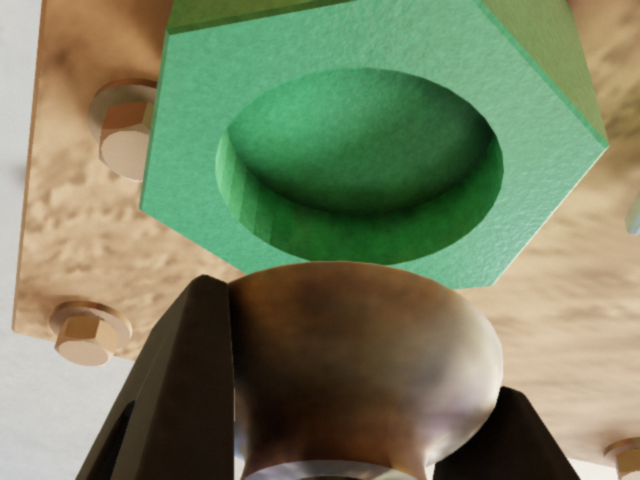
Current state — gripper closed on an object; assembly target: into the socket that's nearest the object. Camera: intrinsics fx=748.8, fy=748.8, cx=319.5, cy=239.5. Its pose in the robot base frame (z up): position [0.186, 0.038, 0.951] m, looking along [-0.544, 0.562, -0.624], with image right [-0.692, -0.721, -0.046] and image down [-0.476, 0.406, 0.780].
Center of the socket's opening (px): (357, 182)
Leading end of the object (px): (337, 351)
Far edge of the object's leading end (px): (336, 423)
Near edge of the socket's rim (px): (362, 67)
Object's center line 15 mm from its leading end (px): (334, 457)
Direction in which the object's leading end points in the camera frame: [0.04, -0.76, 0.64]
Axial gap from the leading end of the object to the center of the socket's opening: 30 mm
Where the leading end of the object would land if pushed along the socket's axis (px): (343, 189)
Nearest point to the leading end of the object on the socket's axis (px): (354, 345)
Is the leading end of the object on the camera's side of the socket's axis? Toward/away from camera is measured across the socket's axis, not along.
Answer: No
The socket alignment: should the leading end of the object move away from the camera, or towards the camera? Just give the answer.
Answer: Towards
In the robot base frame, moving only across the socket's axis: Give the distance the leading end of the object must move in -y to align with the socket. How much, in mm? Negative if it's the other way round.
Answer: 3
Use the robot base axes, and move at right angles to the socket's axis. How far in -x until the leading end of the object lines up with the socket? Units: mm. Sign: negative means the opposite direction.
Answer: 0
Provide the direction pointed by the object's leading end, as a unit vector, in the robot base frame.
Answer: [-0.01, 0.02, -1.00]
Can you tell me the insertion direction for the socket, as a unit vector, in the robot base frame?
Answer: [0.00, 0.00, -1.00]
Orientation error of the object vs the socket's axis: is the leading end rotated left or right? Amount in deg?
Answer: Left, 1°
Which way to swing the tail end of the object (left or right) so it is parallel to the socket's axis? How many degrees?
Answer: Left, 1°
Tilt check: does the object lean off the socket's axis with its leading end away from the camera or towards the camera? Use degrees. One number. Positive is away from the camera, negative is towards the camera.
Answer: 1
